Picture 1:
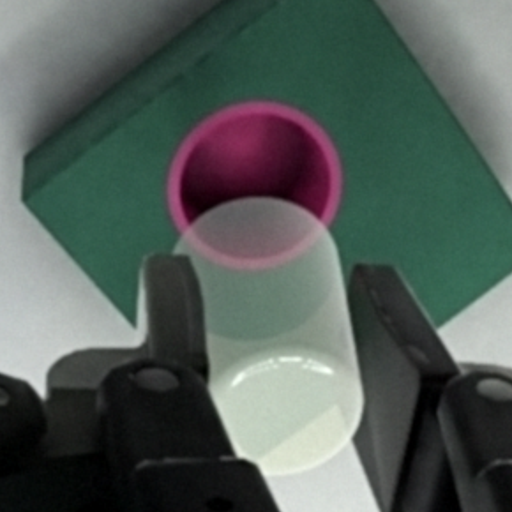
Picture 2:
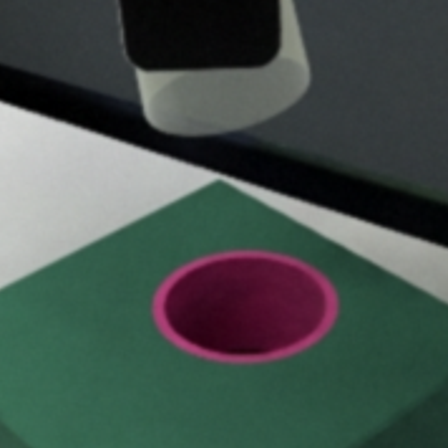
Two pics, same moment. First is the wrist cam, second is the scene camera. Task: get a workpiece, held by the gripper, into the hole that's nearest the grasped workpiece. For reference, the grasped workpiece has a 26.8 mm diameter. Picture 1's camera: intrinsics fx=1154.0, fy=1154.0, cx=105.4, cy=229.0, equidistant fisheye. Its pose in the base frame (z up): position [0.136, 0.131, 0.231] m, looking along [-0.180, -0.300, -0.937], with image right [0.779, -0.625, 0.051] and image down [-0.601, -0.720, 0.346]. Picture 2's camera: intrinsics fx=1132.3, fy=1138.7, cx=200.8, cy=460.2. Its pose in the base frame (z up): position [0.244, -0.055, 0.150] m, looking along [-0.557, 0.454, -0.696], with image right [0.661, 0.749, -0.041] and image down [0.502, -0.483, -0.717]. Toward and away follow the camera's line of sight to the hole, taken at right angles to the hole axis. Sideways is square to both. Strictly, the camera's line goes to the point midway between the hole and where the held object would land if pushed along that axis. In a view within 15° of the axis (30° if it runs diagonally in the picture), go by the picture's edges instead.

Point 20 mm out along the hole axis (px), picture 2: [243, 204]
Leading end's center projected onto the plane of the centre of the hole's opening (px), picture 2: [231, 282]
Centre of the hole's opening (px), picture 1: [255, 187]
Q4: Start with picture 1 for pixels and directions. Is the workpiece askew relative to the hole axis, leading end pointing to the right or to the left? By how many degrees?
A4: Right, 7°
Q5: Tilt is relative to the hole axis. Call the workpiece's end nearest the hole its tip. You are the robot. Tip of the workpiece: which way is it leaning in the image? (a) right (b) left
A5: a
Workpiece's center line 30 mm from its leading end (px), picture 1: [277, 391]
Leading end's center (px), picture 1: [253, 271]
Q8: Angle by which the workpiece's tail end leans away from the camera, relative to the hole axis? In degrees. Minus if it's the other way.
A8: 8
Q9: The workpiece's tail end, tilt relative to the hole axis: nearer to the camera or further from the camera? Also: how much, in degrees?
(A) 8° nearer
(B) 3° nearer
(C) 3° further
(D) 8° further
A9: D
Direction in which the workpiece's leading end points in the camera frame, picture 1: [0.00, -0.51, 0.86]
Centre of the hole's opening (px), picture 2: [245, 303]
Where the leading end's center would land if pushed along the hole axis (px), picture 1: [220, 197]
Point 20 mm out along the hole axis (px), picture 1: [276, 224]
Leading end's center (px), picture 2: [226, 94]
